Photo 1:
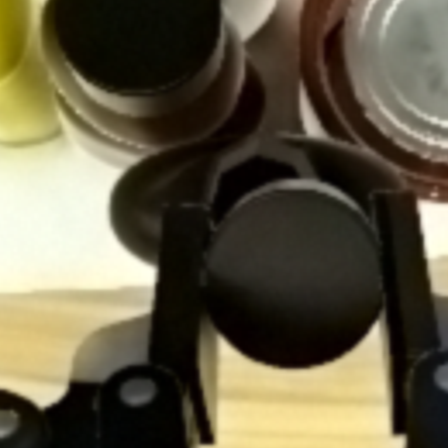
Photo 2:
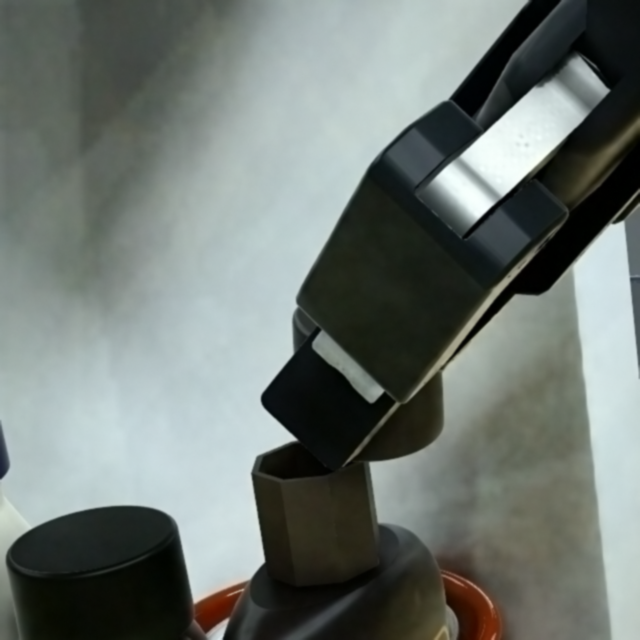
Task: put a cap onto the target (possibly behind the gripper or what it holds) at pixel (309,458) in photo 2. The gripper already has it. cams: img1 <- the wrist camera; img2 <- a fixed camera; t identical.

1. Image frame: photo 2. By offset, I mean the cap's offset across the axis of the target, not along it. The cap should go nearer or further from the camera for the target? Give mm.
Further, 4 mm.
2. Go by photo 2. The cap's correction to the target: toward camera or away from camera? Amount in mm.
Away from camera, 4 mm.
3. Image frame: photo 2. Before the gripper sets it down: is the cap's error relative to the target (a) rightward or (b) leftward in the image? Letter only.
a
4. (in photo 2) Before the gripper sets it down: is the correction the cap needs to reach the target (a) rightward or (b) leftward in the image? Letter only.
b
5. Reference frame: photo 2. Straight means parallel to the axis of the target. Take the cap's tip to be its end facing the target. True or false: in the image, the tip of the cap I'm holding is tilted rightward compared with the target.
False
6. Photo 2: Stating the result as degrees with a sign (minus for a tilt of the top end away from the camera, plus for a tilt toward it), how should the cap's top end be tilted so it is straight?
-9°
